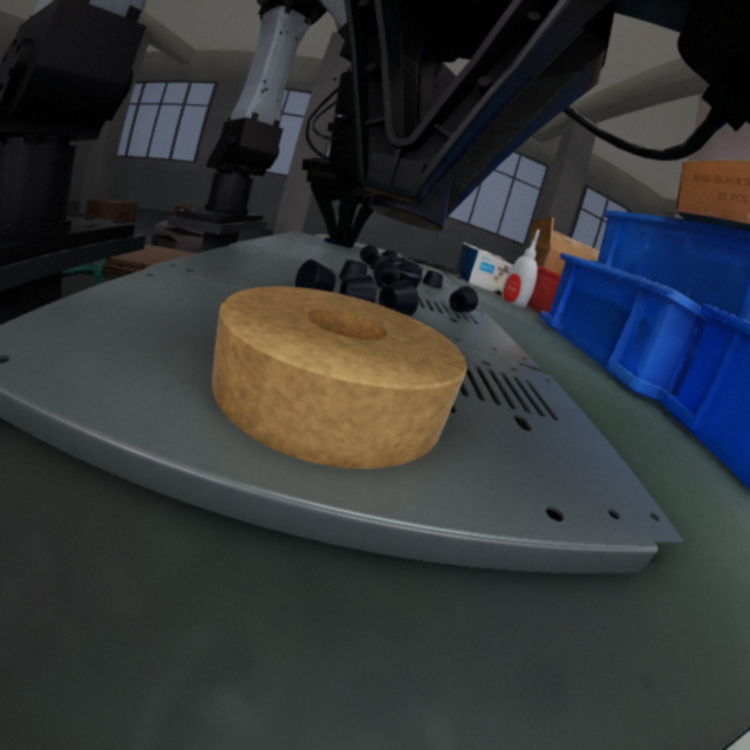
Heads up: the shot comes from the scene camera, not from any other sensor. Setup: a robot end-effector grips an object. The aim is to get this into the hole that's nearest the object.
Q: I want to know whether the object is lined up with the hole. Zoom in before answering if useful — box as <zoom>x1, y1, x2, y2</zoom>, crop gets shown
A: <zoom>240, 160, 470, 390</zoom>
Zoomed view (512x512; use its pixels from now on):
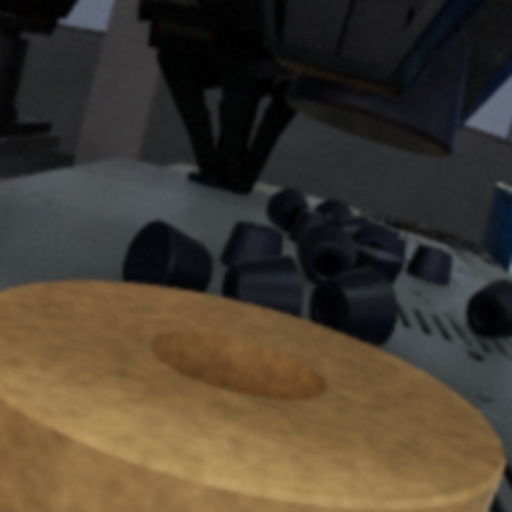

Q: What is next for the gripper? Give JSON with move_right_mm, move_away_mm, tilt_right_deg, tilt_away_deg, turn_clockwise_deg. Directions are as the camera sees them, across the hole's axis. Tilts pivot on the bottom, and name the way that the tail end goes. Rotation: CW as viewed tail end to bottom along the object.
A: {"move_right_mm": -6.3, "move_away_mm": -2.9, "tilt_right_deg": -3, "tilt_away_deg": -7, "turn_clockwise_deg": 0}

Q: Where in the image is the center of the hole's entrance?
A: [239, 363]

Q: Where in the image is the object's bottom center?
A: [367, 128]

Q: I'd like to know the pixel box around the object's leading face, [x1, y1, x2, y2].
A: [283, 98, 452, 158]

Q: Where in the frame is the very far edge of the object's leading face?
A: [361, 137]

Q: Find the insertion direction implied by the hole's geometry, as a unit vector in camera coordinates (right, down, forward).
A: [-0.27, 0.88, 0.39]

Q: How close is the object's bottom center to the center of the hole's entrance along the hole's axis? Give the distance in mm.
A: 27.6 mm

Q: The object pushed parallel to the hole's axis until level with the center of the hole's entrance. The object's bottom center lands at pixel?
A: [296, 371]
